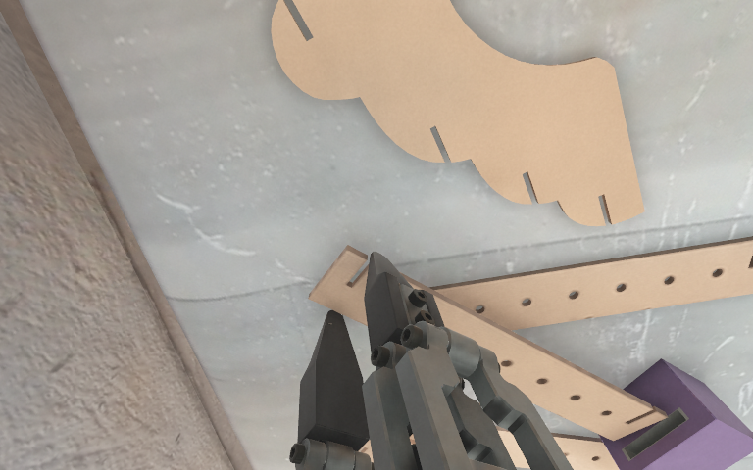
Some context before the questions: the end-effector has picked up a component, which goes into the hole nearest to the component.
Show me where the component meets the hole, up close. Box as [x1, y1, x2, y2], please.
[440, 190, 720, 470]
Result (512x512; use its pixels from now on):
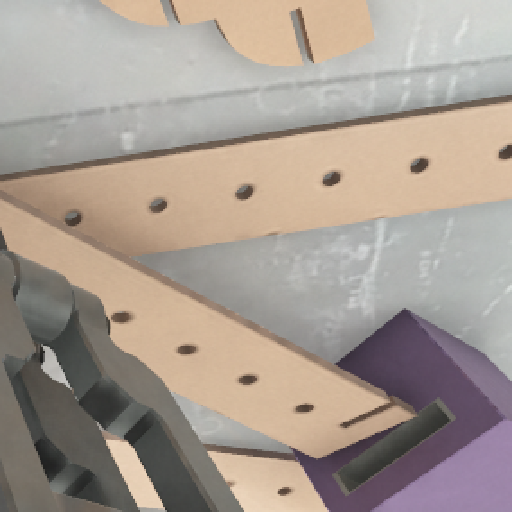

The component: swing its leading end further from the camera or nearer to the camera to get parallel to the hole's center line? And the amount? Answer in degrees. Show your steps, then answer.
If it were straight, the component would be seen about 35° from end-on
It's seen about 35° from end-on
Its tail end leans 35 - 35 = 0°
=> 0°

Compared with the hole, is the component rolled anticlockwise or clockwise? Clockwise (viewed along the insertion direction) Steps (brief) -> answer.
Across its leading end, its midline runs from (315, 454) to (415, 410)
Matched to the hole, that would run from (320, 464) to (408, 400)
So it's rolled about 11° clockwise
=> clockwise

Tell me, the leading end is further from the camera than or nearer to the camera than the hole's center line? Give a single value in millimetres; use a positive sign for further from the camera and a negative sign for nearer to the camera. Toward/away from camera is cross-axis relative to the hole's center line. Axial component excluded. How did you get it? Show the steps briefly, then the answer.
Leading end at (363, 433), hole at (391, 448)
Gap along the axis ≈ 3.7 mm
Pushed straight in, it lands at (371, 437)
Its miss has a component of 22.8 px further from the camera
Scale that way ≈ 3.58 px/mm
Offset = 22.8 / 3.58 = 6.4 mm
=> 6.4

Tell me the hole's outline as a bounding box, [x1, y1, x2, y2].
[336, 401, 451, 492]

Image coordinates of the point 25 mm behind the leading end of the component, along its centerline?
(307, 406)

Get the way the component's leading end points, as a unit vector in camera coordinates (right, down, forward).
[0.84, 0.46, 0.28]

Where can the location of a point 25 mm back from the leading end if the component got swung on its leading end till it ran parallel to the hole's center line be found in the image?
(307, 406)
